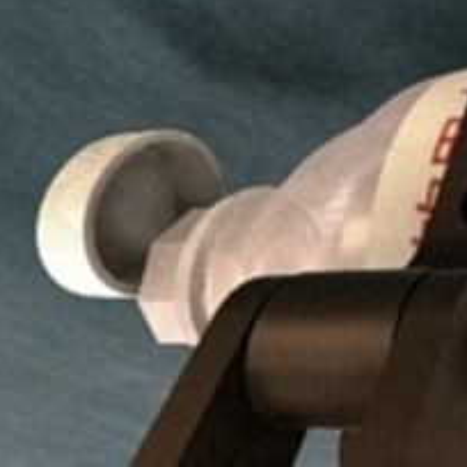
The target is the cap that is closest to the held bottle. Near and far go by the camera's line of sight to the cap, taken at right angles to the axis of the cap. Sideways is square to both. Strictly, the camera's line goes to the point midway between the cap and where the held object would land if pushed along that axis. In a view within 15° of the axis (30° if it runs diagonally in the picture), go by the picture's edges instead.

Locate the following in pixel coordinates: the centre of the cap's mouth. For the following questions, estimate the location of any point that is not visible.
(159, 210)
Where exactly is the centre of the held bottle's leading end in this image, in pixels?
(196, 275)
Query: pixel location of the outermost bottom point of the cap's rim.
(144, 286)
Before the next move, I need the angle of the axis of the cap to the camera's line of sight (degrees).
40°
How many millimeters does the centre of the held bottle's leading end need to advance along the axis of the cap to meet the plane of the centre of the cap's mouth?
2 mm
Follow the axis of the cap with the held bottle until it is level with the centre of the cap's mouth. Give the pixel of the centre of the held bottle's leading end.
(187, 275)
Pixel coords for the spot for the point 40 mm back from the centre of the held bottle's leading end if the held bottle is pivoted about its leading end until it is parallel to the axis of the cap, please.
(355, 274)
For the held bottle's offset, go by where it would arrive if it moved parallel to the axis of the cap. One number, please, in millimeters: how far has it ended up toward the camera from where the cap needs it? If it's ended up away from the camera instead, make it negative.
-10 mm
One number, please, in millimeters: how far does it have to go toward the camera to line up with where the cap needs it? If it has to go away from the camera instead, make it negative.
+10 mm
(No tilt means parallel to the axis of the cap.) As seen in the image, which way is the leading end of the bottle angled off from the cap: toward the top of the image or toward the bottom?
bottom
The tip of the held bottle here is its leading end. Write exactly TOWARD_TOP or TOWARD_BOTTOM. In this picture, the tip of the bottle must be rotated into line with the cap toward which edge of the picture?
TOWARD_TOP
